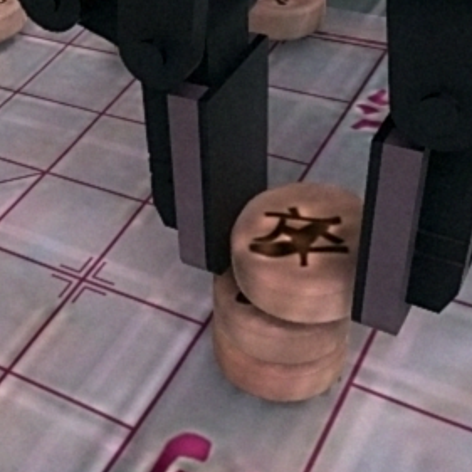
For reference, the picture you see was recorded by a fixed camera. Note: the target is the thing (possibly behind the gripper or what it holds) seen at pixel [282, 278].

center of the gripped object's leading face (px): (306, 269)
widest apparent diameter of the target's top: 142 px
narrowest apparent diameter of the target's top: 99 px
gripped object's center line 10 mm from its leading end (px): (306, 230)
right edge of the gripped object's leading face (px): (383, 272)
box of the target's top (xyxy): [212, 231, 354, 331]
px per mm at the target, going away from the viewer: 4.0
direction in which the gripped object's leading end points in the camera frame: [0.21, 0.72, 0.66]
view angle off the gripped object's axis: 40 deg
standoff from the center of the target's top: 4.8 mm
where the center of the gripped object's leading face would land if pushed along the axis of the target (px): (305, 288)
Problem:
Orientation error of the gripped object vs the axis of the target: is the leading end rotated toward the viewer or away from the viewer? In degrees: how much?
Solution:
away, 5 deg
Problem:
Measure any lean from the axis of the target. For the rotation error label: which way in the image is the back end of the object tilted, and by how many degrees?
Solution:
Left, 2°
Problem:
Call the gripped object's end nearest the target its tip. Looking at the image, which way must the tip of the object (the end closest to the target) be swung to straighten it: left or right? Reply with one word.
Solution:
left
